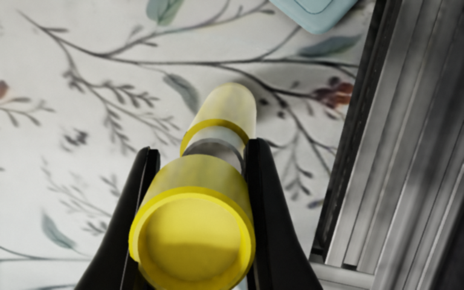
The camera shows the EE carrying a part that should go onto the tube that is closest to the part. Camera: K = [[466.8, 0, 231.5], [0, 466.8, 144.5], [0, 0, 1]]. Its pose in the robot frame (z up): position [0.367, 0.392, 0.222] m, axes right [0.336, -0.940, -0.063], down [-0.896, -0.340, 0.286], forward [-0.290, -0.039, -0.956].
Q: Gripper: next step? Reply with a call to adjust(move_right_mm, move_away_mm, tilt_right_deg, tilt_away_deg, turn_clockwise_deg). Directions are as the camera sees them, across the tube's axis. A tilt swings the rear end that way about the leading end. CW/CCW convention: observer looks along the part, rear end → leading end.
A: adjust(0.5, -0.1, -3, 2, 0)
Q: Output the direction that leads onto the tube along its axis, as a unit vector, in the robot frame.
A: [0.00, 0.00, -1.00]
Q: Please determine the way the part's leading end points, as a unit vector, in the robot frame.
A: [-0.04, 0.06, -1.00]
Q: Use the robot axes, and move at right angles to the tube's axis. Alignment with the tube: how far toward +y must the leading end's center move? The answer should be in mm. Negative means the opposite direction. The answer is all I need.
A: -0.5
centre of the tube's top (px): (211, 170)
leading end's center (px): (199, 204)
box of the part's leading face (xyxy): [146, 154, 251, 250]
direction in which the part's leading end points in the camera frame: [0.00, -0.27, 0.96]
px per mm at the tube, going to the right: 3.4
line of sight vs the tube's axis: 21 degrees
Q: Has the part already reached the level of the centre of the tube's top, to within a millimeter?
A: no
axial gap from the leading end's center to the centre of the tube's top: 24.4 mm
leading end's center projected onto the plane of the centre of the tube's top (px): (209, 170)
